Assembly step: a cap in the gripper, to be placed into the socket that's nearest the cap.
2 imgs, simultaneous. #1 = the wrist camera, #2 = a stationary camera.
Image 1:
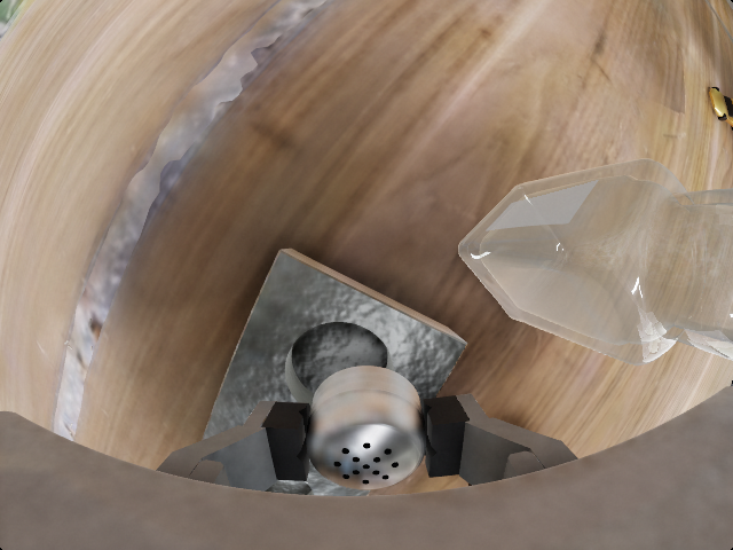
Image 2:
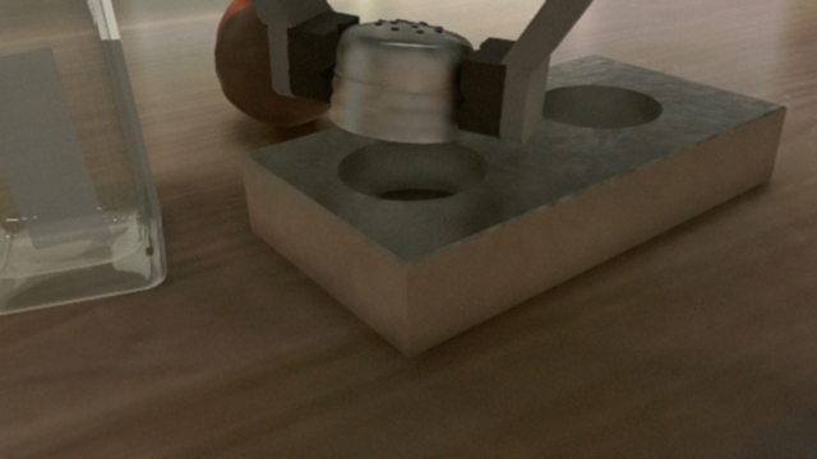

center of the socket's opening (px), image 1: (339, 374)
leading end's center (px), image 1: (366, 411)
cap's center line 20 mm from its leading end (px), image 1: (366, 459)
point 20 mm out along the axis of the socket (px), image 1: (338, 406)
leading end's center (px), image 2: (399, 121)
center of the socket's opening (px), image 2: (412, 167)
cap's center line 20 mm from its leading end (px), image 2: (408, 34)
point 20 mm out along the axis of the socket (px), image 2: (410, 79)
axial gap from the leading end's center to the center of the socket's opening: 6.0 mm
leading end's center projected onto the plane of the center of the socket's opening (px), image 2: (400, 145)
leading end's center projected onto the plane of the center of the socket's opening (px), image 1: (364, 402)
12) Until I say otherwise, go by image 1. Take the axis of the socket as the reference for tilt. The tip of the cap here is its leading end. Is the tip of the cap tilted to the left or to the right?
The tip is tilted to the right.
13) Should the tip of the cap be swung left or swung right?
It should be swung left.
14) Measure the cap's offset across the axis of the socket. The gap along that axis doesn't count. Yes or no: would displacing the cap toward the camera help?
Yes
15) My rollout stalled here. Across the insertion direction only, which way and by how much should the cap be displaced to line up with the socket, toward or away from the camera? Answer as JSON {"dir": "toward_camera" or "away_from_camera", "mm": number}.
{"dir": "toward_camera", "mm": 10.4}
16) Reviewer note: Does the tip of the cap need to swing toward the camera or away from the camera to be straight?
The tip needs to swing 8° away from the camera.
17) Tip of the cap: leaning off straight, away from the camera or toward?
Toward
